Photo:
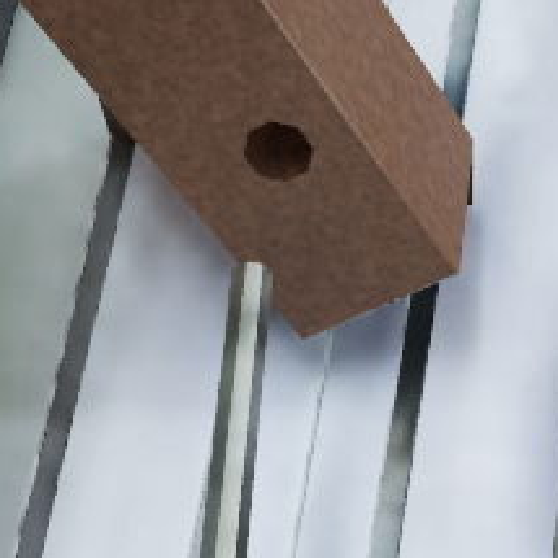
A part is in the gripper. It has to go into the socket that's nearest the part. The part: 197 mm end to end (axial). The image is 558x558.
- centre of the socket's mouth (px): (278, 152)
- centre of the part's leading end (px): (251, 278)
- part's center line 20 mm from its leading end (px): (241, 379)
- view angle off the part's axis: 40 deg
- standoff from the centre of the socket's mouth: 28 mm
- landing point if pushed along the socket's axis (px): (278, 149)

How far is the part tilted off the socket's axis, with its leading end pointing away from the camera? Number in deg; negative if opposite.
+2

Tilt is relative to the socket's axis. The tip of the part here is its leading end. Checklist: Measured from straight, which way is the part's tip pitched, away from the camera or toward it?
The tip is pitched 2° away from the camera.

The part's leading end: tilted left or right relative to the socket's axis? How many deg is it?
4 deg left

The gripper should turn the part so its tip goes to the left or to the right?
So the tip goes to the right.
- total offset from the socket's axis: 0 mm
